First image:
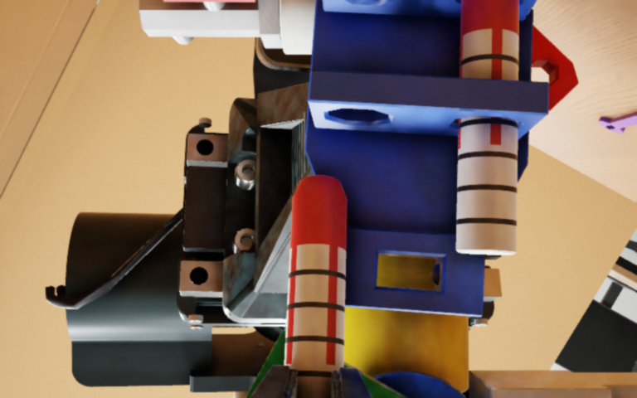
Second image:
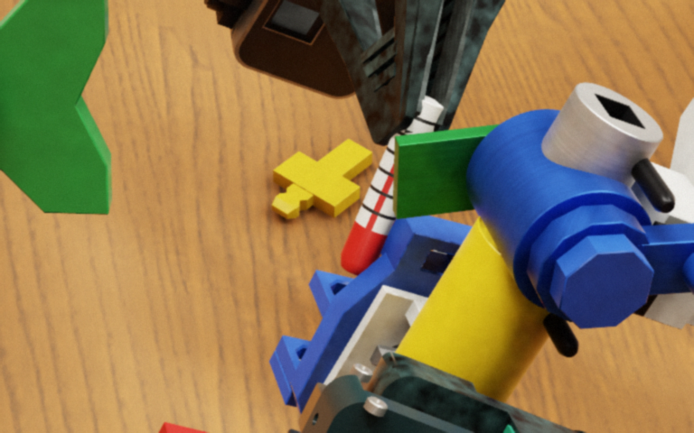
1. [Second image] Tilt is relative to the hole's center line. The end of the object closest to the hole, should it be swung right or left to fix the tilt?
It should be swung left.

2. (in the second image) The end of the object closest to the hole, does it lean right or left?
It leans right.

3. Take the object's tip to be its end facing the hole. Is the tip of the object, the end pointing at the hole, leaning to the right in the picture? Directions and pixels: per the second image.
Yes

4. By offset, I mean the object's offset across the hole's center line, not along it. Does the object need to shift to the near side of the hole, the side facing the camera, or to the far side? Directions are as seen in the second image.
far

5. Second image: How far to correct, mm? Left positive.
-2.1 mm

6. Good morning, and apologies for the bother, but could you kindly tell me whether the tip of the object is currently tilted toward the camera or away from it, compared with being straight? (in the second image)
Toward

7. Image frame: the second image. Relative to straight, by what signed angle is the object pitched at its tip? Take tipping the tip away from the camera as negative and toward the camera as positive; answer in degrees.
+13°

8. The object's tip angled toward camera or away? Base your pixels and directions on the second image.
toward
